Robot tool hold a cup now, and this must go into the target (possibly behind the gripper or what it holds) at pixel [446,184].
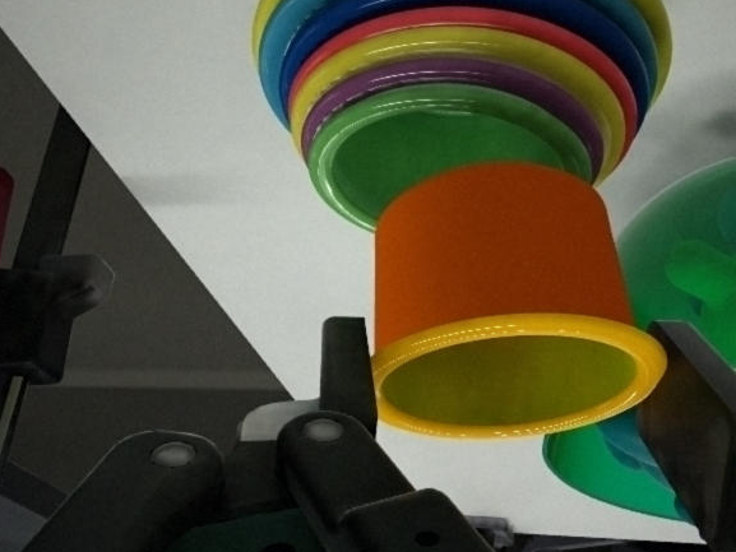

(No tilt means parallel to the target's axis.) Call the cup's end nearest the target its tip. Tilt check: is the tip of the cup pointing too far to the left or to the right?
left

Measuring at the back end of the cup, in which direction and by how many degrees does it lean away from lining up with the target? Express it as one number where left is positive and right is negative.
-8°

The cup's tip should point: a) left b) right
b

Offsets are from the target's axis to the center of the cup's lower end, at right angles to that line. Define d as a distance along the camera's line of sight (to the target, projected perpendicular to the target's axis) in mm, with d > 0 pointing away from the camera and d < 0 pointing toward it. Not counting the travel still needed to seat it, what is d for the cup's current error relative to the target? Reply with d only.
-6

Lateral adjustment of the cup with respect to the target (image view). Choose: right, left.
Left

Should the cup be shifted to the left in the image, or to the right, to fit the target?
It should be shifted to the left.
